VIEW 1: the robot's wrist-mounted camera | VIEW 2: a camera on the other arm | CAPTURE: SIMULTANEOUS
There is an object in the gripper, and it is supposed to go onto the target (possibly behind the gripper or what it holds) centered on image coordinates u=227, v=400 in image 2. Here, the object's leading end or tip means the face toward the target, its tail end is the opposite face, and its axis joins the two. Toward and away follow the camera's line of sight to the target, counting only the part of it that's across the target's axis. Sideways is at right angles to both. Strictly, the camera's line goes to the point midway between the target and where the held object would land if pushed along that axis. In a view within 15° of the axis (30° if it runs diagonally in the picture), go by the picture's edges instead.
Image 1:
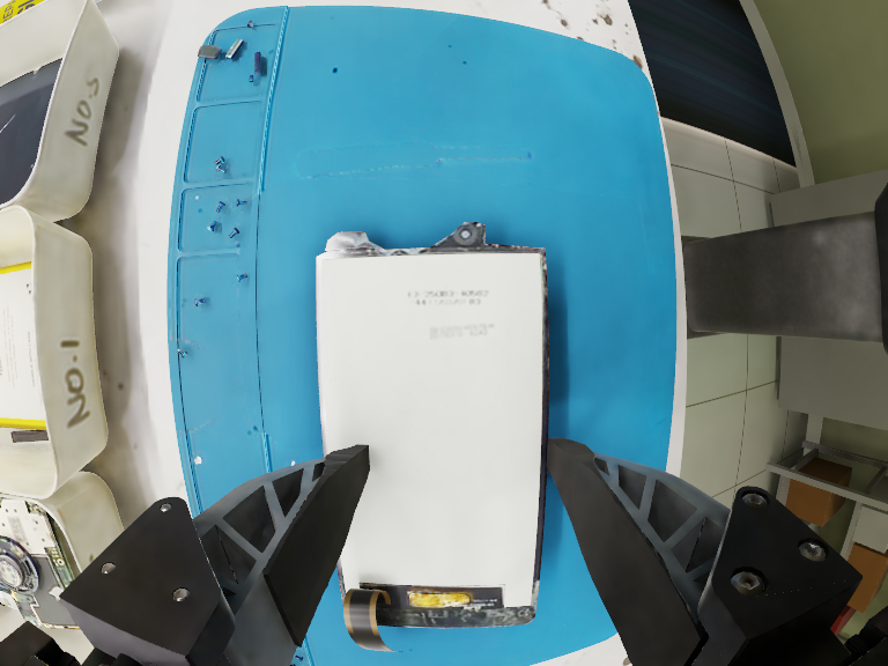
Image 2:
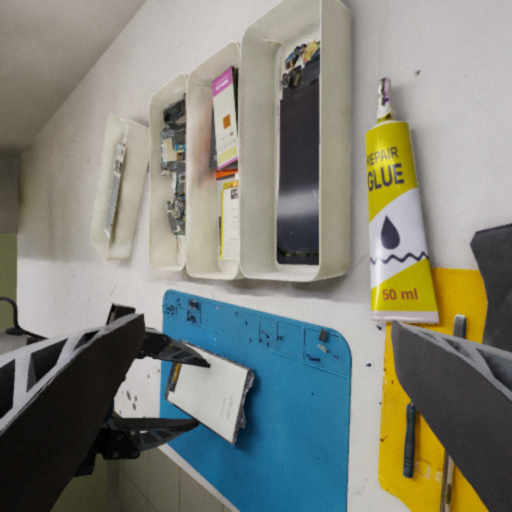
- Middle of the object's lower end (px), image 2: (201, 383)
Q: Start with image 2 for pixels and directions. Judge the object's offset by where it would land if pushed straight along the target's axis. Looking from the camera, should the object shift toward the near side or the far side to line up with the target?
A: Near side
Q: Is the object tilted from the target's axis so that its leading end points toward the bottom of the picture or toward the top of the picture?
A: Down
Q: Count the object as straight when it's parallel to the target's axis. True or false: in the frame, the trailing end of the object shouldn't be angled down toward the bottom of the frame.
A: False
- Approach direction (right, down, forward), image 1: [-0.22, -0.04, 0.97]
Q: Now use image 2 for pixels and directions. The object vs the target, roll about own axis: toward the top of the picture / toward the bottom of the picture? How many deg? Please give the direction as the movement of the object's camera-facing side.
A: Up, 0.6°
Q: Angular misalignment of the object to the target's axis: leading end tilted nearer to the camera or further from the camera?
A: Further
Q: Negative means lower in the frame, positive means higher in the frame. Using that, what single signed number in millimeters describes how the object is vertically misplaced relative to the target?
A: +23 mm
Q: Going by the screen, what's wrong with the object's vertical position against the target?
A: It's high
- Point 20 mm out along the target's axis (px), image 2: (210, 405)
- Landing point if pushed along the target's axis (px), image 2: (213, 381)
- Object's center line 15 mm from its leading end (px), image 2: (189, 383)
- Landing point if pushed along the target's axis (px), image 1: (425, 461)
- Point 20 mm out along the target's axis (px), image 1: (479, 397)
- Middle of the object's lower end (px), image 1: (434, 478)
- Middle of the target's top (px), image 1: (461, 386)
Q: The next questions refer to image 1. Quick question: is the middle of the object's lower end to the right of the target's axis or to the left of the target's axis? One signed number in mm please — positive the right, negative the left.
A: -13
